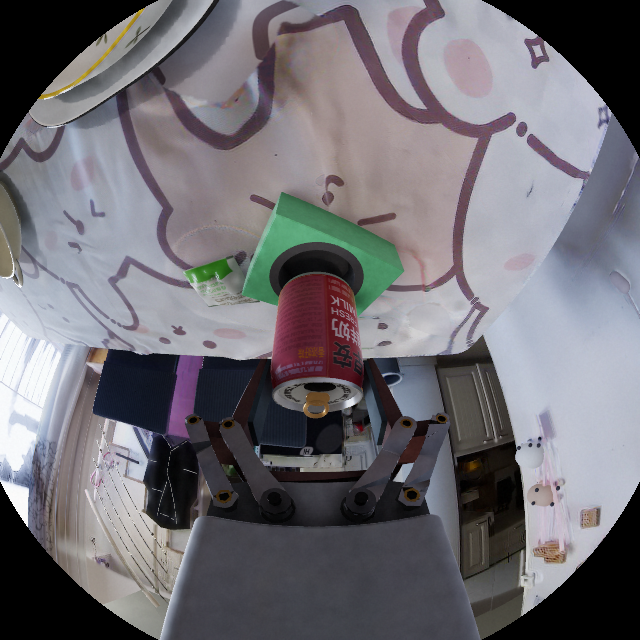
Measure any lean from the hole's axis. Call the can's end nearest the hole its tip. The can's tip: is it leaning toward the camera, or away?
away
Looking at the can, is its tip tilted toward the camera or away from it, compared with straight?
away
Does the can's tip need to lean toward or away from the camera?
It needs to lean toward the camera.
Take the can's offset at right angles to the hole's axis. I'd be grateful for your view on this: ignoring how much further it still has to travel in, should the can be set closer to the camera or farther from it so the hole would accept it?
closer
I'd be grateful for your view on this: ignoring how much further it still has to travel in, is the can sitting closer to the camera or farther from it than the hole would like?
farther
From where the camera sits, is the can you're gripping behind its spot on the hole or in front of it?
Behind
